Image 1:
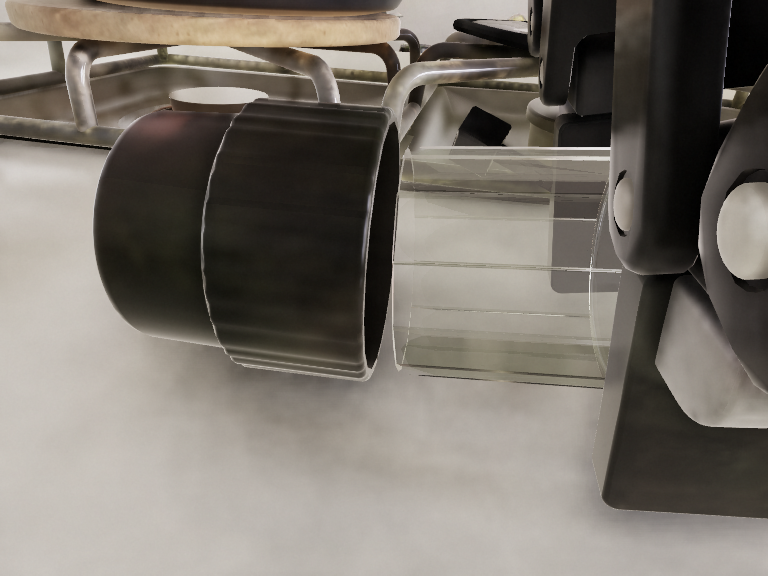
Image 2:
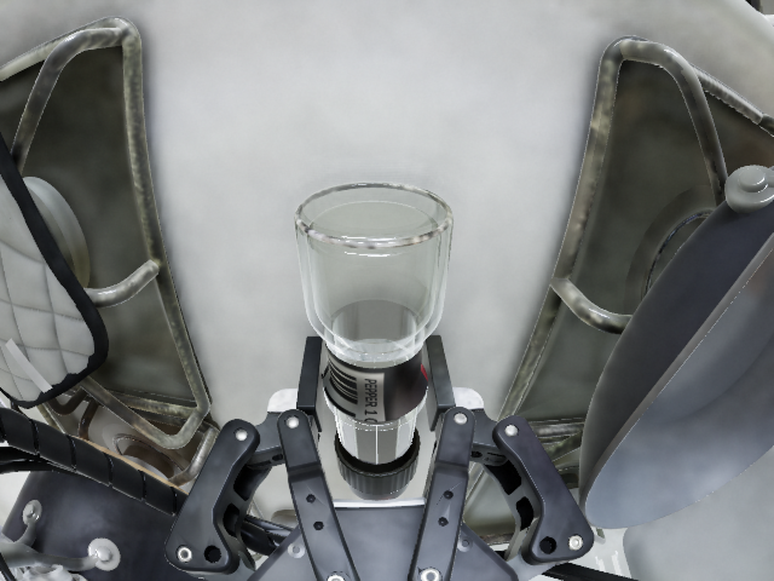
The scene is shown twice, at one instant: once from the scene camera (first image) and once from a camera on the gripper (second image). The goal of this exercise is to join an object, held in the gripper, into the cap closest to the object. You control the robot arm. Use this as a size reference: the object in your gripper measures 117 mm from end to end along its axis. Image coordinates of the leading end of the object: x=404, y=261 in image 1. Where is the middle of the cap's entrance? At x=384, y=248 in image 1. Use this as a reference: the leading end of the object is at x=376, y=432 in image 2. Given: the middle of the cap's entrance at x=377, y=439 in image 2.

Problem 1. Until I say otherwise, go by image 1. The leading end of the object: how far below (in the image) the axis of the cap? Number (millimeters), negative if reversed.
2
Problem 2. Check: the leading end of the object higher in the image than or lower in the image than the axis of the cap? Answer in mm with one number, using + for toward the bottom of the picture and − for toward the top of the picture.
2
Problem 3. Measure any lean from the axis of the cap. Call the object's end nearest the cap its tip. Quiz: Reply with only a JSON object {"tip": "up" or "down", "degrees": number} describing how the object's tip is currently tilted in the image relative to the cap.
{"tip": "down", "degrees": 3.4}
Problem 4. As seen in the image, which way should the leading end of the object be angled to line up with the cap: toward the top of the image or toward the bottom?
top
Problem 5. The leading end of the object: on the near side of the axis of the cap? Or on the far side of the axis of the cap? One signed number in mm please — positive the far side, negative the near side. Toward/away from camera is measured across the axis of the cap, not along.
2
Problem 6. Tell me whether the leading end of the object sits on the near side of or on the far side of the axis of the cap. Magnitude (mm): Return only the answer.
Far side, 2 mm
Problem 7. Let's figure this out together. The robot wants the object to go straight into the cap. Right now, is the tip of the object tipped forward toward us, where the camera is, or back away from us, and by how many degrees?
Back away from us, 1.9 degrees.
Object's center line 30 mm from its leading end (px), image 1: x=594, y=269
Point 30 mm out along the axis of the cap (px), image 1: x=573, y=266
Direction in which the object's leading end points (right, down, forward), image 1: [-0.99, -0.05, 0.13]
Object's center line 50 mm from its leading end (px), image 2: x=375, y=365
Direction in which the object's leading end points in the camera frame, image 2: [-0.02, 0.81, 0.58]
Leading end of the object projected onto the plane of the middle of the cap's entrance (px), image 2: x=376, y=436
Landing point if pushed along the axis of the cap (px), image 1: x=384, y=259
